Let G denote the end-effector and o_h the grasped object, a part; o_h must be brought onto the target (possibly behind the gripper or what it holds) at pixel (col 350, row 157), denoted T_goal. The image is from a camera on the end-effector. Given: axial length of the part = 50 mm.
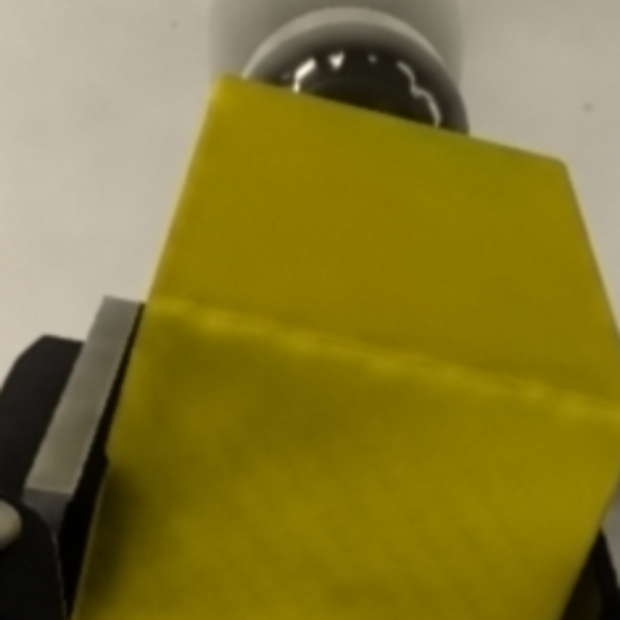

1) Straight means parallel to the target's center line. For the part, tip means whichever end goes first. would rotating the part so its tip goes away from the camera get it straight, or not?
yes
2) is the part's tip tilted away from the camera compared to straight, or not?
no
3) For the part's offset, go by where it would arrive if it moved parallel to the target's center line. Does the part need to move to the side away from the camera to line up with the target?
No
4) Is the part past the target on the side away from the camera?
Yes
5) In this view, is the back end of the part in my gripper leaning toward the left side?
Yes
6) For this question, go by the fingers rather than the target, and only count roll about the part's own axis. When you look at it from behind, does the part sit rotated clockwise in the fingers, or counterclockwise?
clockwise
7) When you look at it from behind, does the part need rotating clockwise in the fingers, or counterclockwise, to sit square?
counterclockwise
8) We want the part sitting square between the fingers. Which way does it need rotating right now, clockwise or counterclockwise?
It needs rotating counterclockwise, by 2°.
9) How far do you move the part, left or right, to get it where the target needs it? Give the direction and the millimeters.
2 mm right
